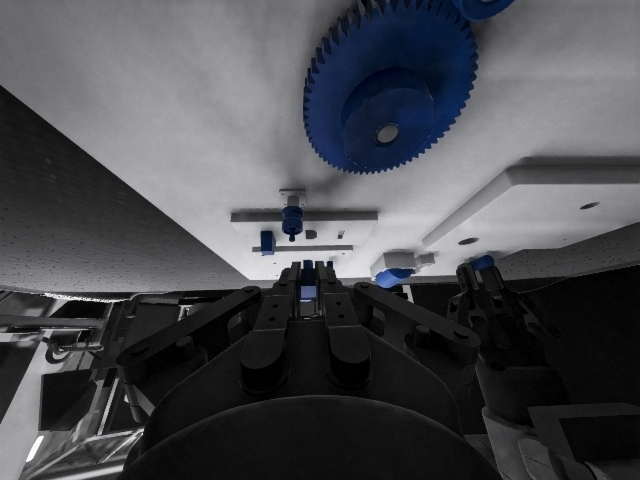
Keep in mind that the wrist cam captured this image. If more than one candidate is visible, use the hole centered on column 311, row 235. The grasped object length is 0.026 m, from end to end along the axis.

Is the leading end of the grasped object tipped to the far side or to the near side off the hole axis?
far side
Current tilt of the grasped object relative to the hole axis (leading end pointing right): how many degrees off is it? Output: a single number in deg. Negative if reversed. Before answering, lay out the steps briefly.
Leading end at (308, 264)
20 mm back along its center line: (308, 285)
If it were straight, that would be at (308, 287)
The difference has a component of 0.3 px right
At about 1.2 px/mm, that's 0.3 / 1.2 = 0.2 mm
Its tail end leans asin(0.2 / 20) = 1° that way, so its leading end points left
Answer: -1
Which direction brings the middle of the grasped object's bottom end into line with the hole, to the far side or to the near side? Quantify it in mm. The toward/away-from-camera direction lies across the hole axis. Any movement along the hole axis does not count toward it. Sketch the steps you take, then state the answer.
Leading end at (308, 264), hole at (311, 235)
Gap along the axis ≈ 24.7 mm
Pushed straight in, it lands at (307, 239)
Its miss has a component of 4.5 px to the far side
Scale that way ≈ 0.47 px/mm
Offset = 4.5 / 0.47 = 9.6 mm
Answer: near side, 9.6 mm
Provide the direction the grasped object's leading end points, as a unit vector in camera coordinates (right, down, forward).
[-0.06, -0.77, 0.64]
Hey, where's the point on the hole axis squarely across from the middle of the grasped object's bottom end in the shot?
(311, 261)
